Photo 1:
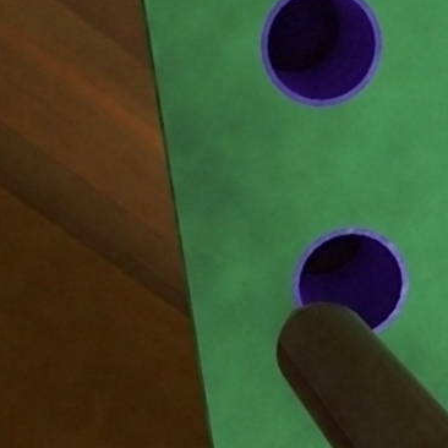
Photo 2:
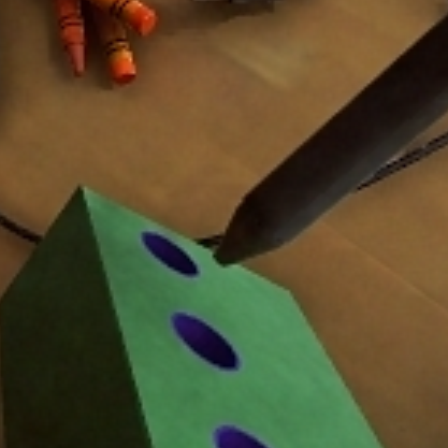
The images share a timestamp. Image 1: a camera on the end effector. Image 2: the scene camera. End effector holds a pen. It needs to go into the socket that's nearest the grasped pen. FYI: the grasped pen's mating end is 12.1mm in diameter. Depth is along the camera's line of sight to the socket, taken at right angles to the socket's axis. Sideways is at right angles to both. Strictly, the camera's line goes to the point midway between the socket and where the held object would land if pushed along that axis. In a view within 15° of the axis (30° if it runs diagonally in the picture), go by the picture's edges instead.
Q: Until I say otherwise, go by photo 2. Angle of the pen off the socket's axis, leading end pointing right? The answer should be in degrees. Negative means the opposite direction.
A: -8
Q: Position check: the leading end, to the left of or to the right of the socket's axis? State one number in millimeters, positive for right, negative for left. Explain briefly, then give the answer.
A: Leading end at (217, 262), socket at (205, 341)
Gap along the axis ≈ 15.9 mm
Pushed straight in, it lands at (167, 320)
Its miss has a component of 42.4 px left
Scale that way ≈ 5.05 px/mm
Offset = 42.4 / 5.05 = 8.4 mm
Final answer: -8.4
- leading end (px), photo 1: (298, 317)
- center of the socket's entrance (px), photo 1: (350, 284)
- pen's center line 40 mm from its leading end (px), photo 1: (391, 434)
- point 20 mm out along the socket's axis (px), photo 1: (373, 323)
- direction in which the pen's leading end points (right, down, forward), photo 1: [-0.26, -0.31, 0.92]
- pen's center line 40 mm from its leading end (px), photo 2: (394, 109)
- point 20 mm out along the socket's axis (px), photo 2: (270, 269)
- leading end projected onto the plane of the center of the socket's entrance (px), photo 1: (286, 287)
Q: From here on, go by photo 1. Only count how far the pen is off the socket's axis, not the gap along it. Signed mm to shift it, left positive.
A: -8.5 mm
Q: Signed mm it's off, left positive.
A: 8.5 mm
